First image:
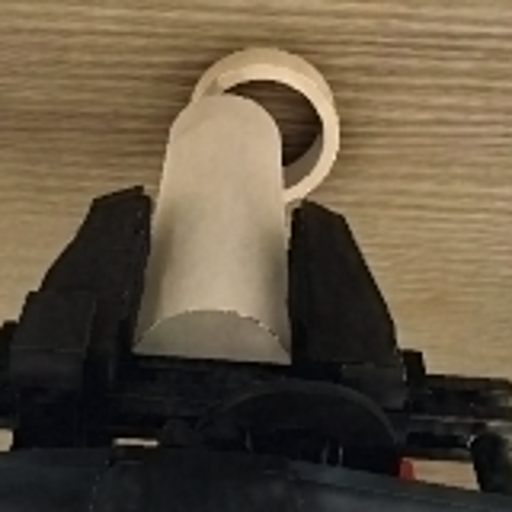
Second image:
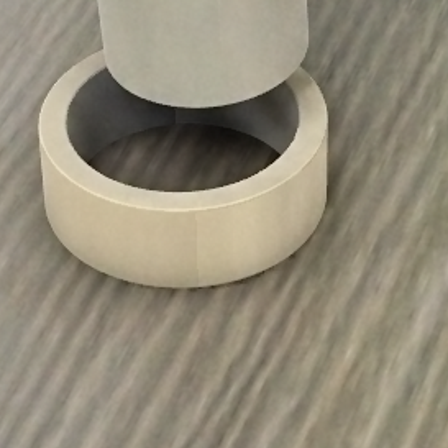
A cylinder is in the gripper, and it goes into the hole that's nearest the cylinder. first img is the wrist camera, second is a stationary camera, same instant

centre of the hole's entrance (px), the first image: (262, 137)
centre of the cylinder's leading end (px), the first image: (224, 144)
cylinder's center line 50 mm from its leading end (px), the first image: (218, 250)
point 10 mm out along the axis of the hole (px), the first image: (262, 153)
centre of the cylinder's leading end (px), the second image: (206, 46)
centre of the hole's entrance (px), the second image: (182, 116)
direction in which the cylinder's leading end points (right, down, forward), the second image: [0.11, 0.72, 0.68]
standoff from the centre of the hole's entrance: 0.0054 m
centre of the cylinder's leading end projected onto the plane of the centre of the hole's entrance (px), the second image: (207, 76)
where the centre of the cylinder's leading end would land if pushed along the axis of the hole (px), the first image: (225, 136)

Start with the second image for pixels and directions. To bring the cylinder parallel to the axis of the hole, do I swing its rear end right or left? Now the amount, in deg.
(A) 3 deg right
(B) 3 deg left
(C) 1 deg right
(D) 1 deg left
A

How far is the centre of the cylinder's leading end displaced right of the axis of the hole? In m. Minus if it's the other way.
0.0037

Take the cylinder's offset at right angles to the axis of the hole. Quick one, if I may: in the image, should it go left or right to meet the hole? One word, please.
left

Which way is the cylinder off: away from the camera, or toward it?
away
